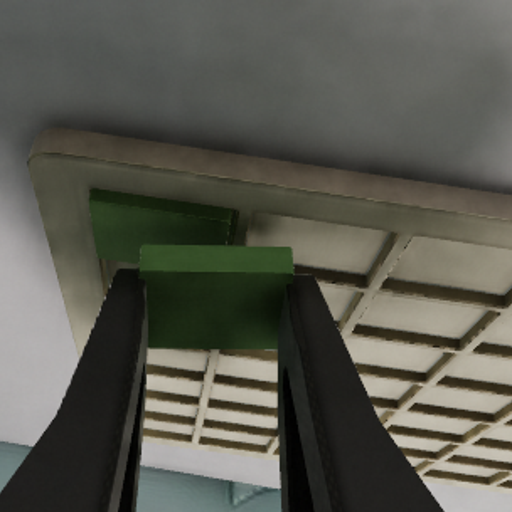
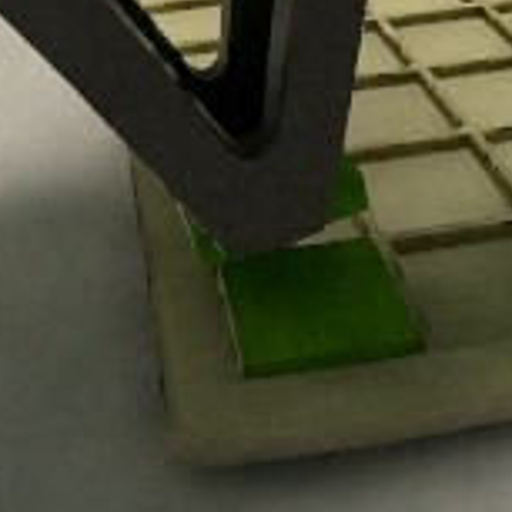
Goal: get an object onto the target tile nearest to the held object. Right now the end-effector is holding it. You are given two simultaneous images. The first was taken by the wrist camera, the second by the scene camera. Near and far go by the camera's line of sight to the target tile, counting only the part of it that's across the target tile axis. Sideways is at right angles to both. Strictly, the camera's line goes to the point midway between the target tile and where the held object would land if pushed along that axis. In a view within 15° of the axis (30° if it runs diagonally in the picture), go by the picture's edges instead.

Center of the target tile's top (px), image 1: (158, 241)
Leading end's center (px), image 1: (215, 286)
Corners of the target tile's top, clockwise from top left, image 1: (86, 200), (231, 222), (221, 277), (96, 258)
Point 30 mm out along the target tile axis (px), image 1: (126, 403)
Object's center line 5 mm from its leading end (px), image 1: (215, 311)
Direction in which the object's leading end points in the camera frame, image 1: [-0.02, -0.72, 0.69]
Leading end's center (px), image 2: (266, 201)
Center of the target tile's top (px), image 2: (313, 295)
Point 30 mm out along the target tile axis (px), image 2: (318, 104)
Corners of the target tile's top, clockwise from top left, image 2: (215, 255), (372, 233), (422, 338), (241, 365)
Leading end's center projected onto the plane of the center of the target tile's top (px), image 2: (266, 253)
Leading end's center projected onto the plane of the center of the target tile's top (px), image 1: (222, 240)

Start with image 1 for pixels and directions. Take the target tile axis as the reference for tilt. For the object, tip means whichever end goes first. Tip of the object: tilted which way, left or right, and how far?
6° to the left

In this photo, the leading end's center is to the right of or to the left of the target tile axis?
Right

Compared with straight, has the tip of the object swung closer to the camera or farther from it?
farther

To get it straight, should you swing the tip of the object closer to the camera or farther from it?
closer

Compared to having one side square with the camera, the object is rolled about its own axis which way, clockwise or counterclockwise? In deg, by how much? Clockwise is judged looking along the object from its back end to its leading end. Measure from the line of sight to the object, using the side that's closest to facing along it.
Clockwise, 1°

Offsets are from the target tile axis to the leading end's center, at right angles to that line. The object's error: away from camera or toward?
Toward the camera.

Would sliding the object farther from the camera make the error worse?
No
